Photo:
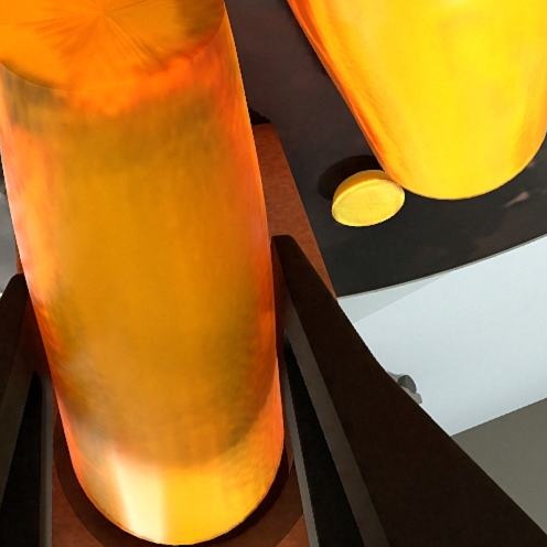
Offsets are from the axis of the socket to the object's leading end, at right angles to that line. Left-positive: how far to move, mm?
-2.4 mm
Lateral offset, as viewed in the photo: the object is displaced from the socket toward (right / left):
Left
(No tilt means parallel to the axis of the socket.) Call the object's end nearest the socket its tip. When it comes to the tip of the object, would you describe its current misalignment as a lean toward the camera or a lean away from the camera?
Toward
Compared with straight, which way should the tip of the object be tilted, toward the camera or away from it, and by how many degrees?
Away from the camera, 2°
